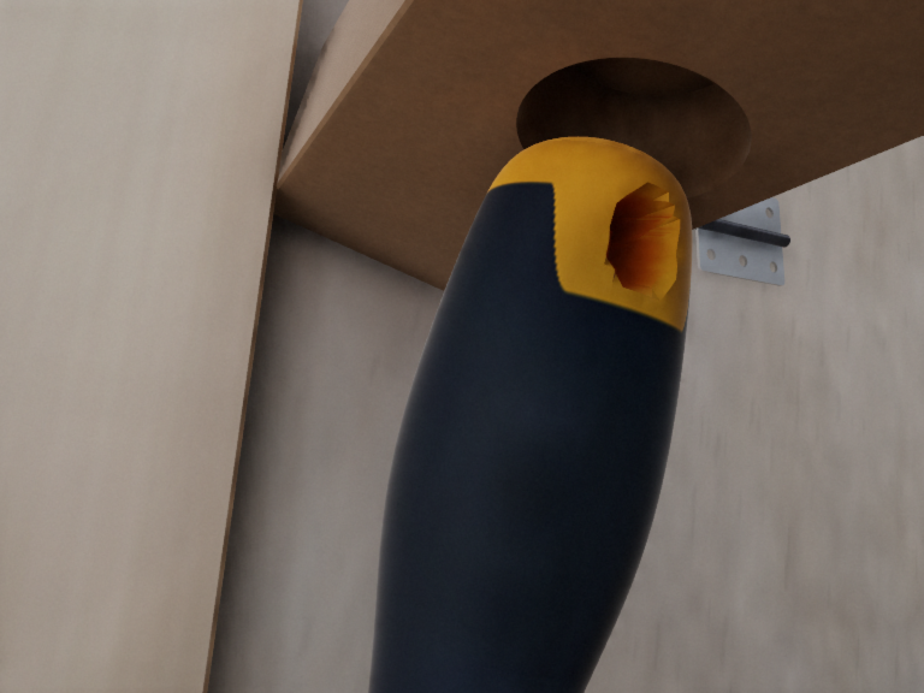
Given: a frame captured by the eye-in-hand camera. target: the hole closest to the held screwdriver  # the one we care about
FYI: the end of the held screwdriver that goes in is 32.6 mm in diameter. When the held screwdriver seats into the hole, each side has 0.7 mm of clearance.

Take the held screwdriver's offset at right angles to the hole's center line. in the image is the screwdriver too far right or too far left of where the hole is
too far left
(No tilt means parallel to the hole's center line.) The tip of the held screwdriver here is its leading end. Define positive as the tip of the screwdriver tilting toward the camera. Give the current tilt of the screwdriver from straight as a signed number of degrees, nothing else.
13.6
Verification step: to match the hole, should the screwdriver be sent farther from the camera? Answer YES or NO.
YES
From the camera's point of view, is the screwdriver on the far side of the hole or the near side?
The near side
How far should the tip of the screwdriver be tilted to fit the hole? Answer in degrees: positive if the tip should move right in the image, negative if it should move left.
-1.5°
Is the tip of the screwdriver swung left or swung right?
It's swung right.
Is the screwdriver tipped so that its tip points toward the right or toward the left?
Its tip points toward the right.
